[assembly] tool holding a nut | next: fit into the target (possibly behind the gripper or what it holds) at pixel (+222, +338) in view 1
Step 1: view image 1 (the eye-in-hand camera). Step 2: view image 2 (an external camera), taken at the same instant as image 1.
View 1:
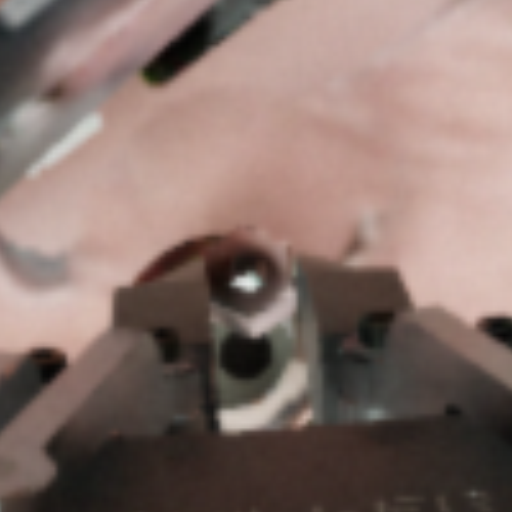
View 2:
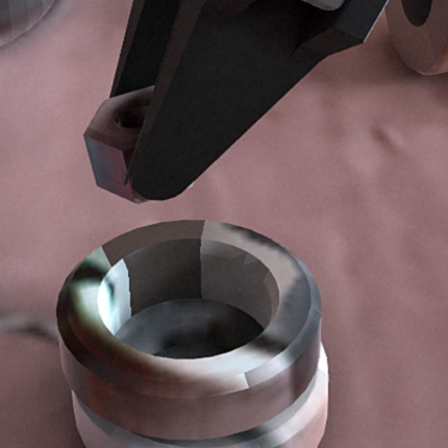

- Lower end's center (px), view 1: [248, 294]
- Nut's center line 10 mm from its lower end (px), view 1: [248, 269]
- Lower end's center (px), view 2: [153, 174]
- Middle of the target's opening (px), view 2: [188, 296]
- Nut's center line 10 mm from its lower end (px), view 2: [138, 113]
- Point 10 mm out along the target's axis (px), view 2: [186, 242]
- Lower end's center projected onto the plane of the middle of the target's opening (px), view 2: [158, 271]
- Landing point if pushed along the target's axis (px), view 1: [258, 318]
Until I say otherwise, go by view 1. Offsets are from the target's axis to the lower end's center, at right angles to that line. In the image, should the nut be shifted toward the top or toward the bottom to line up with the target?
Toward the bottom
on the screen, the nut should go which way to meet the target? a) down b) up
a
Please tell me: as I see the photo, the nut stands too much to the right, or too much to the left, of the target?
Too much to the right
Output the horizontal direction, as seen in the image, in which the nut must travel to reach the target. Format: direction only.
left
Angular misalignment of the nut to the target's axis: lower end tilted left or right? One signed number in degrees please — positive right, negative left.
-6
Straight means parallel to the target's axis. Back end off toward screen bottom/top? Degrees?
Toward screen top, 8°
